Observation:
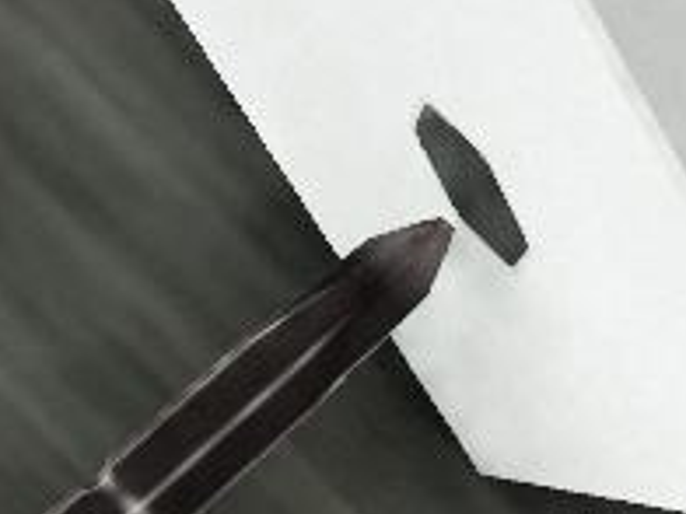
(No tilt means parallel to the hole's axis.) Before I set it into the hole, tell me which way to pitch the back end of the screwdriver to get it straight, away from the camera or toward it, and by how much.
Toward the camera by 8°
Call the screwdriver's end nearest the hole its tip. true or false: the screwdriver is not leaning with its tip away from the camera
true
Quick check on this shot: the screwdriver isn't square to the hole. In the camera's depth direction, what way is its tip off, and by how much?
Toward the camera, 8°
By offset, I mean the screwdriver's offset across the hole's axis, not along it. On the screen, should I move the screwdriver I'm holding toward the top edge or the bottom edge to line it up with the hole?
top
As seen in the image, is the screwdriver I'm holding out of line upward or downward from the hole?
downward
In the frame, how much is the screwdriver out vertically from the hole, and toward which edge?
1.1 mm, toward the bottom edge
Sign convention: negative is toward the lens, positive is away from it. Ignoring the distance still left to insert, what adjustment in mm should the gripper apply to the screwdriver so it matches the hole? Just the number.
-1.3
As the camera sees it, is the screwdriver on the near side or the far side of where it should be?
the far side
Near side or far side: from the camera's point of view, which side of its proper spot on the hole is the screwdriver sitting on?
Far side
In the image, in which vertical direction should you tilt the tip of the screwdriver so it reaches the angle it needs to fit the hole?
Down
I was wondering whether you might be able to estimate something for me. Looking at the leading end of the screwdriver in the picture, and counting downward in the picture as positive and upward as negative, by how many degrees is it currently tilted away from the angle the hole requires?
-10°
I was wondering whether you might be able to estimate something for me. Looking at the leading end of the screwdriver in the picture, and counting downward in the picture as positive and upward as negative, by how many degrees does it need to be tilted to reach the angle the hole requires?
+10°
